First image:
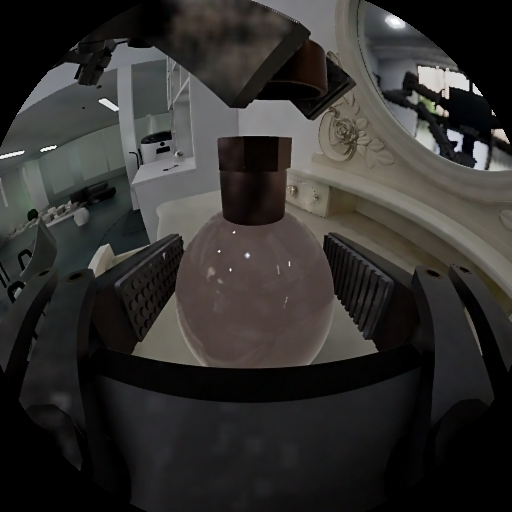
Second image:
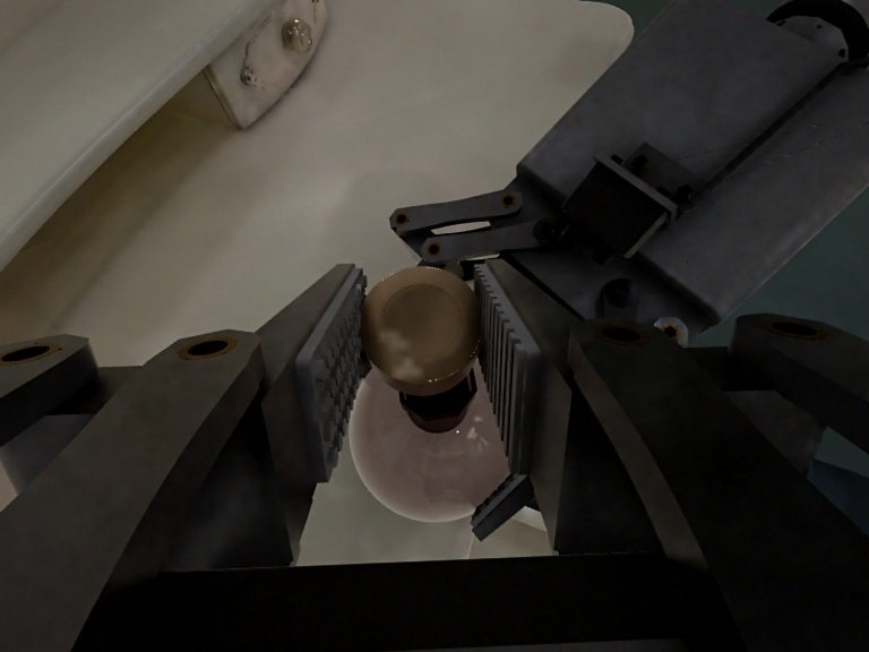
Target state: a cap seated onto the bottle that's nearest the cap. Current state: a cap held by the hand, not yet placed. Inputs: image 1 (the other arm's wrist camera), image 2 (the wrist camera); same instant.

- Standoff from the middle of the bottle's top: 14 mm
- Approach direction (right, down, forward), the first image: [0.01, 0.81, 0.59]
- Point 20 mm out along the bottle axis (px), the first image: (252, 77)
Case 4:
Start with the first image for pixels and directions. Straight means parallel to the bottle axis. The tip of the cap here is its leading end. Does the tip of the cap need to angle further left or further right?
Further left
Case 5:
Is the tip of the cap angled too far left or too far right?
Too far right
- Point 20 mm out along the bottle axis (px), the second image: (436, 358)
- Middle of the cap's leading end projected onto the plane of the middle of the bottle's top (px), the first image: (276, 136)
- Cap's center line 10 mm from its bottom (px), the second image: (421, 327)
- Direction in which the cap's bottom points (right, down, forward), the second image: [0.00, 0.36, 0.93]
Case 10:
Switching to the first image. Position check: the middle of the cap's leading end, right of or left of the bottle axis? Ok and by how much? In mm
Right, 7 mm
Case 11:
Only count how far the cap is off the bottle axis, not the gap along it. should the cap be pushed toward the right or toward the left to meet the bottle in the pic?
toward the left
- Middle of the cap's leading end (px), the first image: (277, 92)
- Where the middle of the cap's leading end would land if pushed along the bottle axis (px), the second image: (424, 358)
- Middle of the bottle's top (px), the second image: (436, 380)
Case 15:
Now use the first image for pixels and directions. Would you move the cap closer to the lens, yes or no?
No
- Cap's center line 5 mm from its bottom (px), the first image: (276, 78)
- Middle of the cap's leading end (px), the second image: (422, 341)
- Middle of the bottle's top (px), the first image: (252, 136)
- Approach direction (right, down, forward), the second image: [0.01, 0.39, 0.92]
